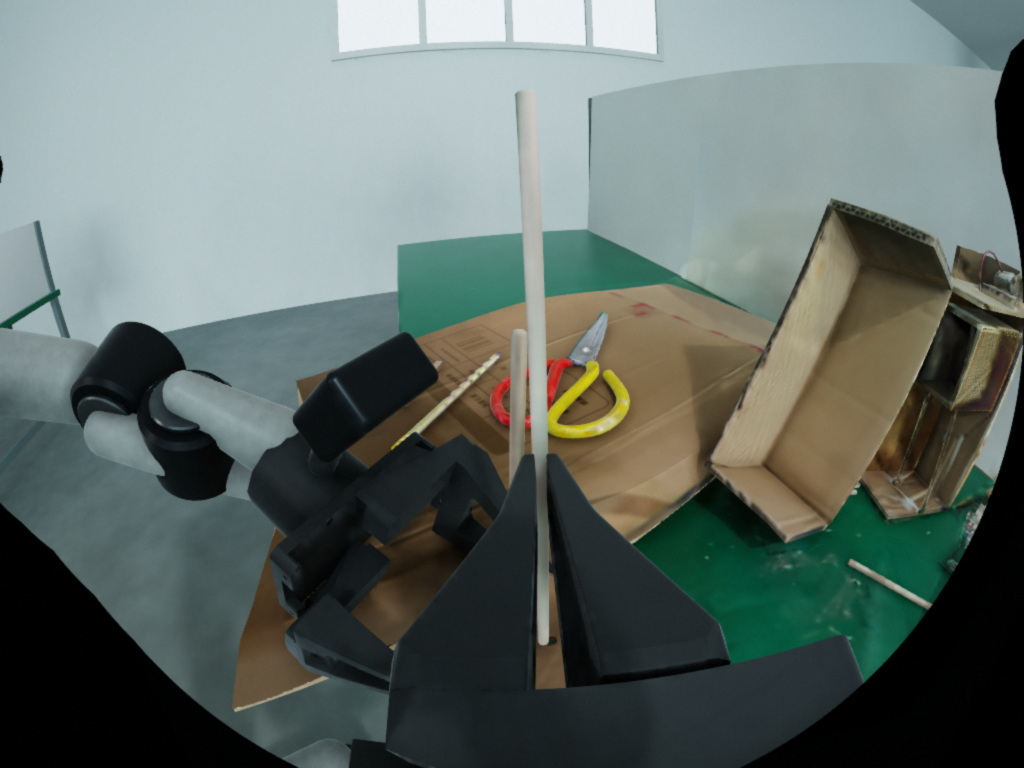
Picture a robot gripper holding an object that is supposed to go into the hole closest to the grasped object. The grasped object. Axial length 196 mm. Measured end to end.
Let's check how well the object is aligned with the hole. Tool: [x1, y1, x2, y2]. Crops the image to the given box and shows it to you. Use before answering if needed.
[490, 580, 590, 680]
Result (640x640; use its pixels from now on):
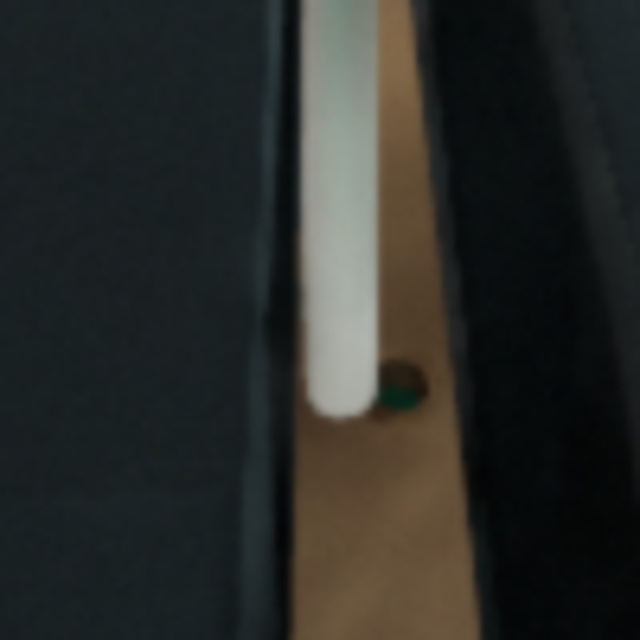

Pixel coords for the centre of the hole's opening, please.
(395, 386)

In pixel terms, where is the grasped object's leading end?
(341, 393)

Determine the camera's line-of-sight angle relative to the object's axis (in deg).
30 deg

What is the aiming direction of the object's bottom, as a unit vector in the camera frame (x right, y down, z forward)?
[0.05, 0.88, 0.48]

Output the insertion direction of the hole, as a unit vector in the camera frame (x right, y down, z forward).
[0.04, 0.88, 0.48]

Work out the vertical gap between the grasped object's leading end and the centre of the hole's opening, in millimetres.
2.6 mm

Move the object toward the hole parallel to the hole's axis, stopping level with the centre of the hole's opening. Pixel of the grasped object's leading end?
(341, 411)

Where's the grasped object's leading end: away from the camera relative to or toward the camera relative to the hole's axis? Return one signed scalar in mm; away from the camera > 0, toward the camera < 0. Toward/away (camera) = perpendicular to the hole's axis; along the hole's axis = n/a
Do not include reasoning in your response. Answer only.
-2.1

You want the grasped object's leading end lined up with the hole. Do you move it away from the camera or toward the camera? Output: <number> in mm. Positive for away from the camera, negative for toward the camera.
+2.1

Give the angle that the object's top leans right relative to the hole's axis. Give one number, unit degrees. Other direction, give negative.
-1

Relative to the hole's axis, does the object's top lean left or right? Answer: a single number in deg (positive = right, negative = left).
-1
